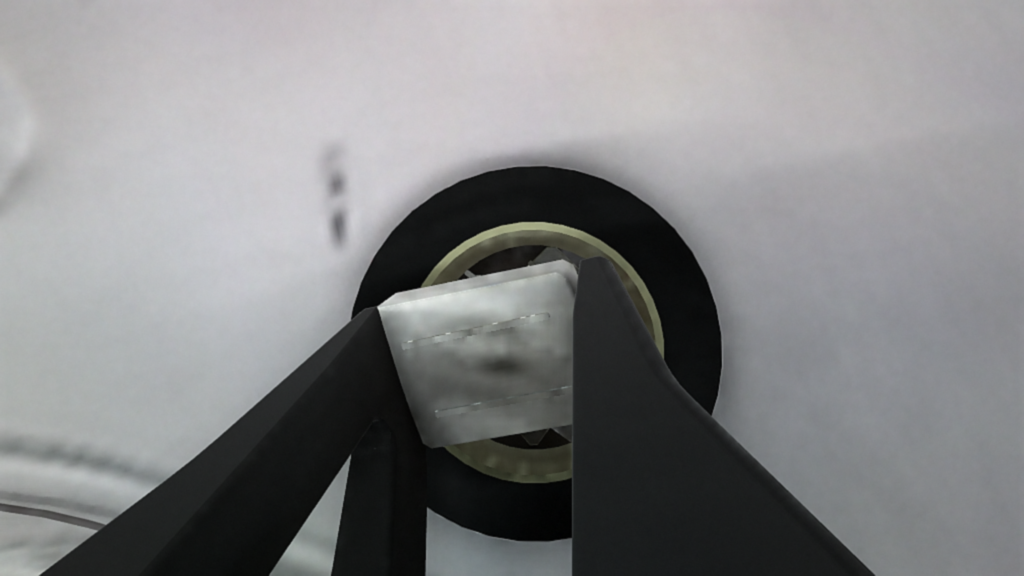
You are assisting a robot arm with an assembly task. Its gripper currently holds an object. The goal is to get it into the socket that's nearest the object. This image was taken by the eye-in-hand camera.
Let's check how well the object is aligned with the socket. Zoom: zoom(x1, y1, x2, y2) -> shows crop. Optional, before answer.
zoom(250, 76, 750, 576)
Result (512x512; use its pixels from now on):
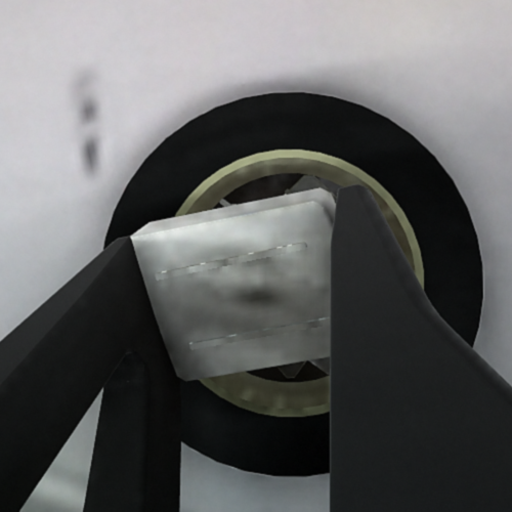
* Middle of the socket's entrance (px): (289, 282)
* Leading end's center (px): (264, 271)
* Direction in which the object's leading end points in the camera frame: [0.17, -0.24, 0.95]
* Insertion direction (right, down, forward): [0.04, 0.05, 1.00]
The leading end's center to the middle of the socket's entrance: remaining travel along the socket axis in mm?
Hard to tell from nearly end-on: roughly 4 to 15 mm. A look from the side would help.
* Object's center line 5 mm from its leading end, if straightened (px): (262, 272)
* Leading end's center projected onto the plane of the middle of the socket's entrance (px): (266, 270)
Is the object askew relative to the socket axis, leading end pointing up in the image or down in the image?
Up
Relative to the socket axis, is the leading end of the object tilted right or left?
Right
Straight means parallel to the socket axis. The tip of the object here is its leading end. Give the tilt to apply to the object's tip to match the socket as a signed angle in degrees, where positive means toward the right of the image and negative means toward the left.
-8°
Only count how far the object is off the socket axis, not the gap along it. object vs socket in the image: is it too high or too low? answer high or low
high
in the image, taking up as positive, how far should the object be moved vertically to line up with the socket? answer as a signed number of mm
-1.8 mm
